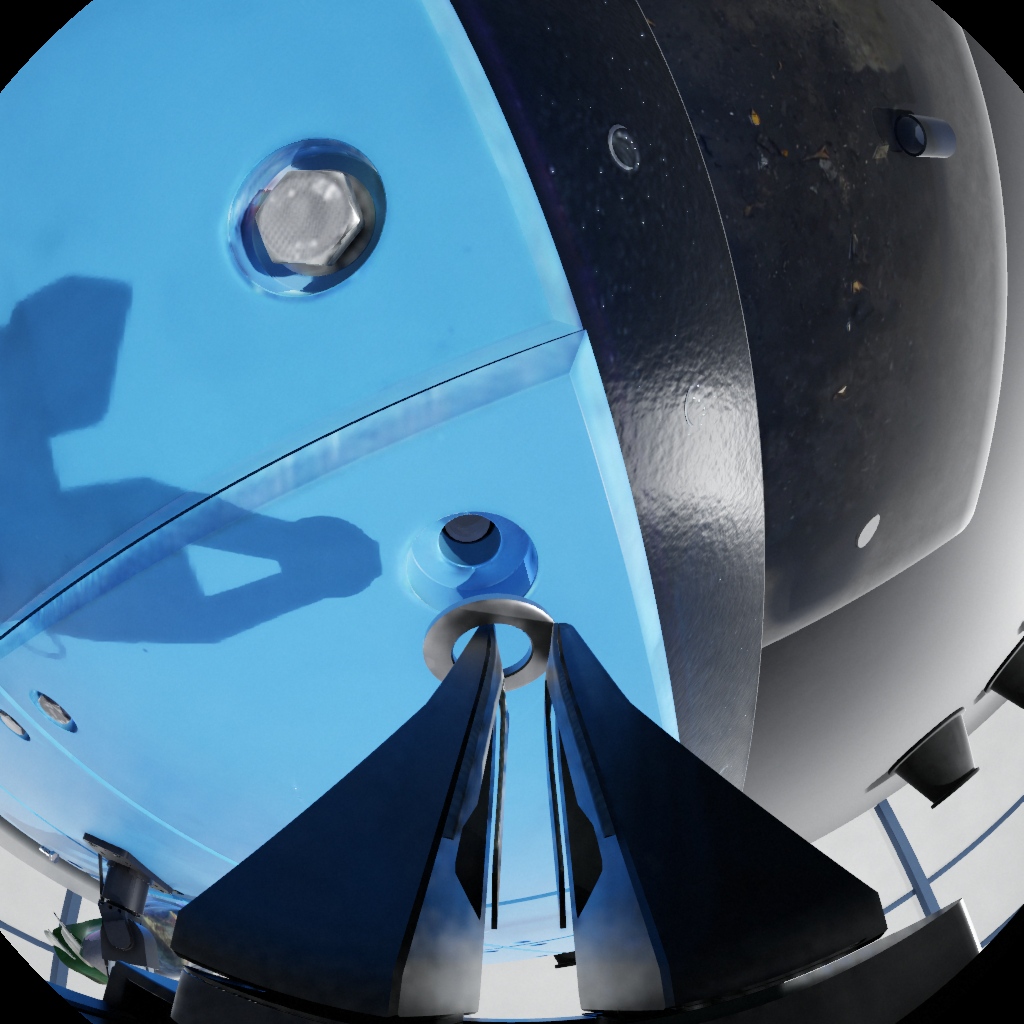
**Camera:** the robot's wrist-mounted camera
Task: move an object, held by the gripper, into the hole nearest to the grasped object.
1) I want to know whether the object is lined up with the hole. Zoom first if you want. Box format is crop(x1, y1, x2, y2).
crop(320, 360, 710, 750)
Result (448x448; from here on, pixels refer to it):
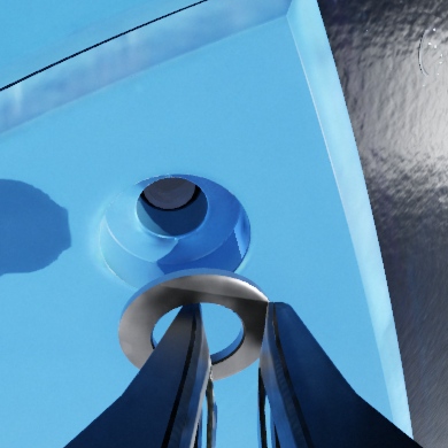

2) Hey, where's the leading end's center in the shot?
(196, 327)

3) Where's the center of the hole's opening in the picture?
(175, 240)

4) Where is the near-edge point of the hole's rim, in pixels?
(167, 174)

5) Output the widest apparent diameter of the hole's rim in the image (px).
151 px

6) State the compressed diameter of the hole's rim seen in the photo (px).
121 px

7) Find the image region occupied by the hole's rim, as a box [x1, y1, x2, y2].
[99, 175, 250, 296]

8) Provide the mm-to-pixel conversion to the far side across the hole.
3.0

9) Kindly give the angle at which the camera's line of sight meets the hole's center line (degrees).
37 degrees

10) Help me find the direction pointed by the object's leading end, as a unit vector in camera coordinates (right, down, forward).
[-0.13, -0.48, 0.87]

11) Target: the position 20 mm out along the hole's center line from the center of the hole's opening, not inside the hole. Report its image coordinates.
(180, 291)

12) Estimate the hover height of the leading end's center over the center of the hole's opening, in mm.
40.9 mm

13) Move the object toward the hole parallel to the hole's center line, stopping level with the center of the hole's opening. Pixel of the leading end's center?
(182, 210)

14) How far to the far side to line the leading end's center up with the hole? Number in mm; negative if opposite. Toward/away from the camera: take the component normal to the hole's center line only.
9.3

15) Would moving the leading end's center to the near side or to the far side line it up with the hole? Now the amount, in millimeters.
Far side, 9.3 mm

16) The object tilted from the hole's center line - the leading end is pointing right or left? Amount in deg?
0 degrees
